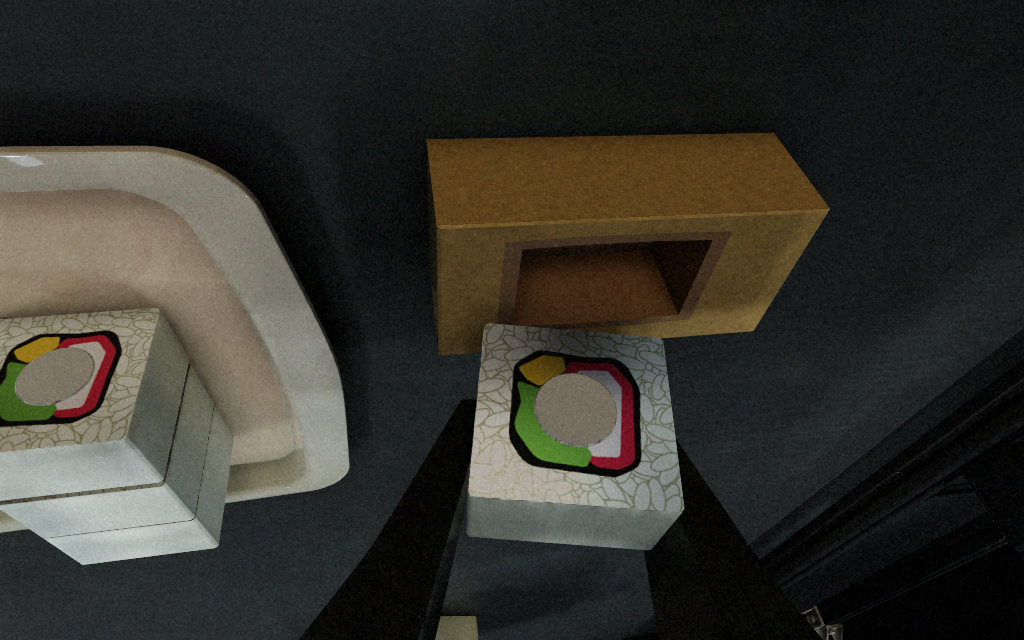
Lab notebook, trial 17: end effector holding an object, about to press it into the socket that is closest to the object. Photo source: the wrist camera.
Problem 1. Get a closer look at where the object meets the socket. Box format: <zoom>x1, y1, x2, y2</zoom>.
<zoom>270, 70, 840, 640</zoom>
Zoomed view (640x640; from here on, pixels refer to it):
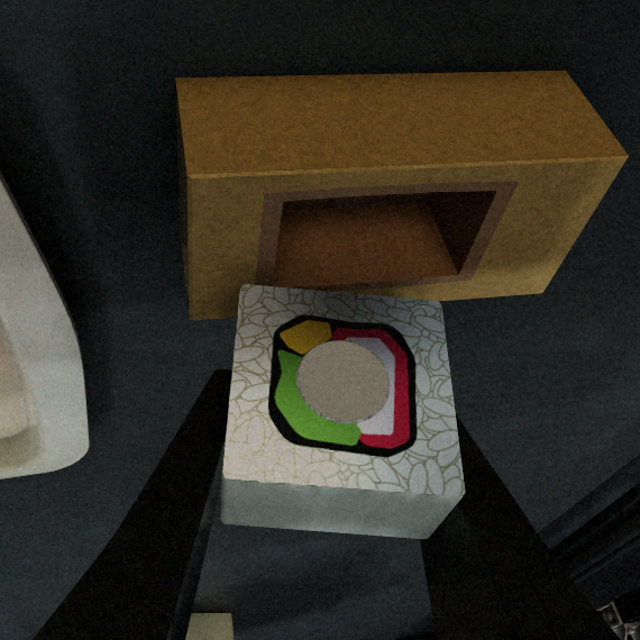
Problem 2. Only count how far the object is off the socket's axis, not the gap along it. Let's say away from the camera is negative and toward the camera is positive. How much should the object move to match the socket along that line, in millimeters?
+8 mm
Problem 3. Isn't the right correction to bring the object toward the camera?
Yes
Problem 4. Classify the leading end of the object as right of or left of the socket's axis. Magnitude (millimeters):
13 mm left
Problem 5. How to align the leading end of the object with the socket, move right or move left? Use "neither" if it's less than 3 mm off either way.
right
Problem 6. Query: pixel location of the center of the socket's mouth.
(379, 241)
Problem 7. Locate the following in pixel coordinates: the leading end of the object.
(333, 323)
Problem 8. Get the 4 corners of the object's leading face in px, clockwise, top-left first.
(240, 283), (441, 300), (414, 359), (236, 344)
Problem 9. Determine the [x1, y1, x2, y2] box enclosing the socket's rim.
[271, 189, 498, 289]
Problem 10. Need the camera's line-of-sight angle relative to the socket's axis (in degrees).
51
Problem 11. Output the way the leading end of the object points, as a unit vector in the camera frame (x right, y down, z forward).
[0.05, -0.79, 0.61]
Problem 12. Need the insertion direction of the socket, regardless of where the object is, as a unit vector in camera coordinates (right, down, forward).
[-0.16, -0.77, 0.62]
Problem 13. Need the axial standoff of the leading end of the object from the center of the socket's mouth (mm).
10
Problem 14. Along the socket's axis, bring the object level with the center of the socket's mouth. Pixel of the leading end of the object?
(322, 283)
